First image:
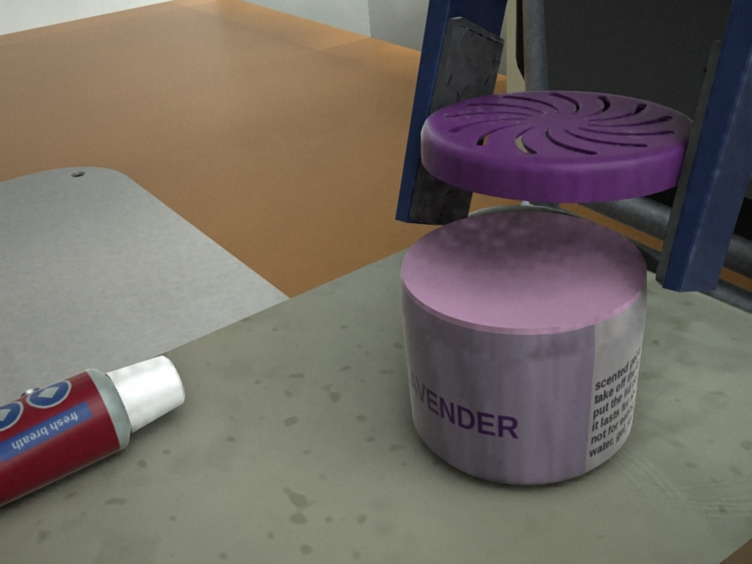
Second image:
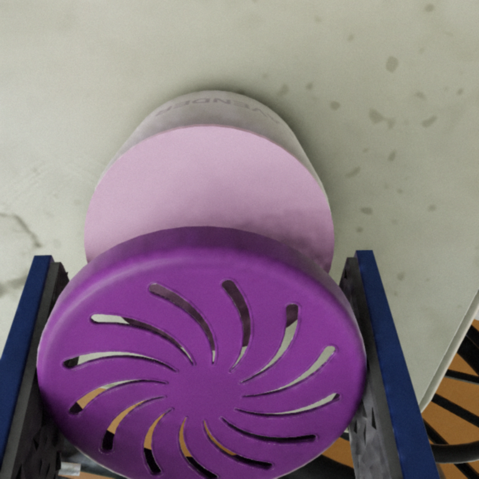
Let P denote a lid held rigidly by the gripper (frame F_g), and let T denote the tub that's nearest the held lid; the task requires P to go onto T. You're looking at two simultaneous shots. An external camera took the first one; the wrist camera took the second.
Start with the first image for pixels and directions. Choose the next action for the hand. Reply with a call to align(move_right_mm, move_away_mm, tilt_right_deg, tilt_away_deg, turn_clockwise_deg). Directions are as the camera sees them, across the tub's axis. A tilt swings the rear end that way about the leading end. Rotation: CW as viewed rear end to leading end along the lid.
align(-7.4, -12.0, -2, -4, 0)
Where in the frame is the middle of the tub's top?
(521, 263)
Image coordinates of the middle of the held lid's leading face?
(555, 155)
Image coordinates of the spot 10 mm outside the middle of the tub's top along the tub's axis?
(521, 224)
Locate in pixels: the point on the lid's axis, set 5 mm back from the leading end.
(556, 134)
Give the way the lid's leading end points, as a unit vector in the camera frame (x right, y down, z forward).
[0.04, 0.90, 0.43]
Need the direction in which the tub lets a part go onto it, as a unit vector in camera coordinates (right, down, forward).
[0.08, 0.87, 0.49]
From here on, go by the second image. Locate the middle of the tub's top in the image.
(209, 249)
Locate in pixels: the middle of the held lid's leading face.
(204, 361)
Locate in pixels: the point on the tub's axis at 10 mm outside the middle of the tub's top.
(208, 271)
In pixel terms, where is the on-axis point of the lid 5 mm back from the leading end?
(204, 380)
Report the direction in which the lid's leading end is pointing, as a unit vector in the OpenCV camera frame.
[-0.03, -0.50, 0.86]
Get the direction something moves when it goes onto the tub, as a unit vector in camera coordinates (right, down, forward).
[-0.02, -0.43, 0.90]
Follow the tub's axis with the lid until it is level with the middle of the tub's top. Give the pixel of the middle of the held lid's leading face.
(208, 302)
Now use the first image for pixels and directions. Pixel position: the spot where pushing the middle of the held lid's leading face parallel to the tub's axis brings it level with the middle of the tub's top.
(553, 239)
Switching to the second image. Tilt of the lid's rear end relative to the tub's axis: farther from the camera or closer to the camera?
Farther
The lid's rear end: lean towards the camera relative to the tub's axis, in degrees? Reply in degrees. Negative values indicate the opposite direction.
-4
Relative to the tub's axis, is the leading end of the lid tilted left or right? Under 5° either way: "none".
none
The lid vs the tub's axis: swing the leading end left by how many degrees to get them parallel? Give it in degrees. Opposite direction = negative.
-1
